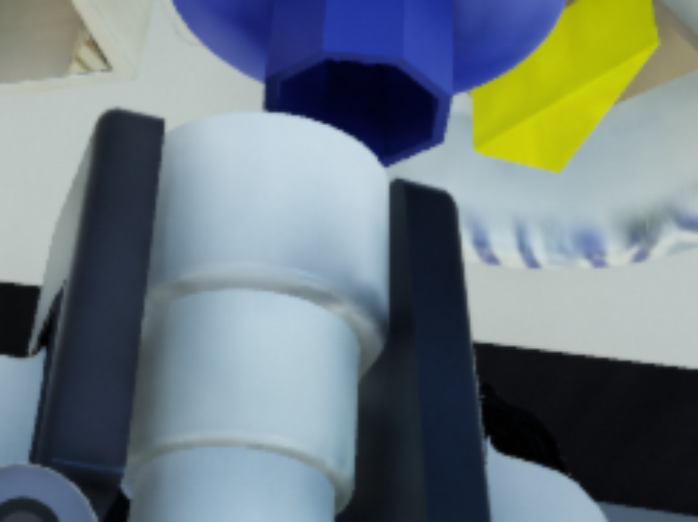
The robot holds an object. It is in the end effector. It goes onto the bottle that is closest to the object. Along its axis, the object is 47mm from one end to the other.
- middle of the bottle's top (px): [356, 112]
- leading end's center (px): [262, 186]

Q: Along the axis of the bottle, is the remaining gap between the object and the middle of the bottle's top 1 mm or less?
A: no
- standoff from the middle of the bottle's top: 9.6 mm
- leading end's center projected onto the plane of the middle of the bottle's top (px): [271, 113]

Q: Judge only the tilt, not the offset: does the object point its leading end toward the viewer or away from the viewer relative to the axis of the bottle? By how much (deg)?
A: 0°

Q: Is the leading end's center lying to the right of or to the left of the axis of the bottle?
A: left

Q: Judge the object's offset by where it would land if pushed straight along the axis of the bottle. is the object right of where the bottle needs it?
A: no

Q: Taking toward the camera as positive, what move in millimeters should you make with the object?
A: 1.7 mm

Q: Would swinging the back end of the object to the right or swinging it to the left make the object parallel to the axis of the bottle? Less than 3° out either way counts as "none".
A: none
